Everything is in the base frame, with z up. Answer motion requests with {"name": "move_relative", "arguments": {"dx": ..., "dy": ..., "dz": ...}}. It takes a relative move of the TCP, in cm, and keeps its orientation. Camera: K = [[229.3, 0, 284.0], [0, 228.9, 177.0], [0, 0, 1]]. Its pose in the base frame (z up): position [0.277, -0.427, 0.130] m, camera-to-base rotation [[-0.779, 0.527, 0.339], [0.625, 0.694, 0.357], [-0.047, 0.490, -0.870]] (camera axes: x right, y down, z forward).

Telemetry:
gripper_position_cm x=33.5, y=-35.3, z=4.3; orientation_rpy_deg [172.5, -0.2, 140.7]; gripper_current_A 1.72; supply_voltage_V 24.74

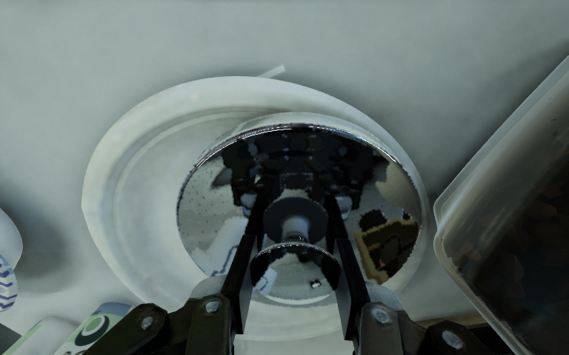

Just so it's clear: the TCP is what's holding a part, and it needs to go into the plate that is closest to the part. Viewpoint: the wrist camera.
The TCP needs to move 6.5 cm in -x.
{"name": "move_relative", "arguments": {"dx": -6.5, "dy": 0.0, "dz": 0.0}}
